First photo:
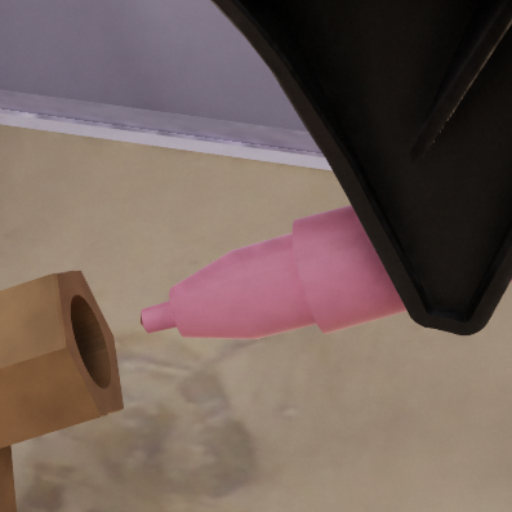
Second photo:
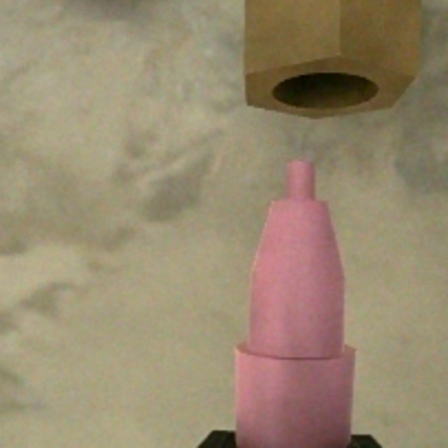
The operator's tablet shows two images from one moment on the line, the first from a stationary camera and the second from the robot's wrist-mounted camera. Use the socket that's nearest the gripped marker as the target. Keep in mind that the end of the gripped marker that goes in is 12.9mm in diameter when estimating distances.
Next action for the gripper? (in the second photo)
Swing the gripped marker's rear end 3° toward the viewer, pivoting on its leading end. Shift the gripped marker 3.4 mm to the right and 3.0 mm away from the viewer. Then push it straight in.
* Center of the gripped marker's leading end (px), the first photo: (140, 322)
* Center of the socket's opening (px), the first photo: (90, 341)
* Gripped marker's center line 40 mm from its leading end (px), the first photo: (362, 262)
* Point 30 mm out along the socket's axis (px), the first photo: (250, 290)
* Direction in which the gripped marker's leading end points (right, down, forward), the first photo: [-0.94, 0.25, 0.24]
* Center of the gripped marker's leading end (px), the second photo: (301, 157)
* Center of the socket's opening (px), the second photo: (324, 92)
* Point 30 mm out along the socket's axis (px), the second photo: (319, 277)
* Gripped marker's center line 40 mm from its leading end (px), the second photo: (293, 399)
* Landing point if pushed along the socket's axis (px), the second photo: (303, 86)
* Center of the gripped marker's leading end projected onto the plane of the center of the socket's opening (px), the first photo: (82, 341)
